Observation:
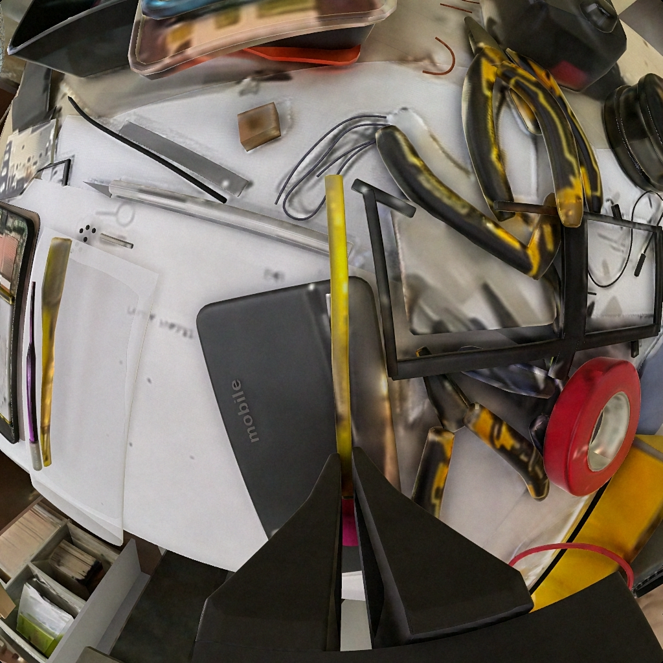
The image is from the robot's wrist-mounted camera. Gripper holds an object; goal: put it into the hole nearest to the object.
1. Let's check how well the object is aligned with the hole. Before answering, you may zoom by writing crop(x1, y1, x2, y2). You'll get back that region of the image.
crop(280, 420, 380, 520)
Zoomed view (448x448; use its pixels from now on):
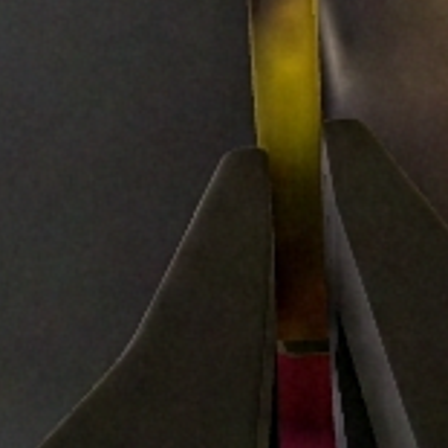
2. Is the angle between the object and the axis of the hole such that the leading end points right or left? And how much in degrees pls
left, 1°
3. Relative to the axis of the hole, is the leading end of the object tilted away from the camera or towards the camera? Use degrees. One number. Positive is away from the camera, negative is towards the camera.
6
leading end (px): (301, 333)
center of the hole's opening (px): (320, 339)
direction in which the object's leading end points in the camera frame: [0.05, 0.96, 0.27]
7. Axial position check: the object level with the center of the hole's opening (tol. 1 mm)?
yes
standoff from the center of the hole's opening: 0.3 mm
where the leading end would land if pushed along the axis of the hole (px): (301, 336)
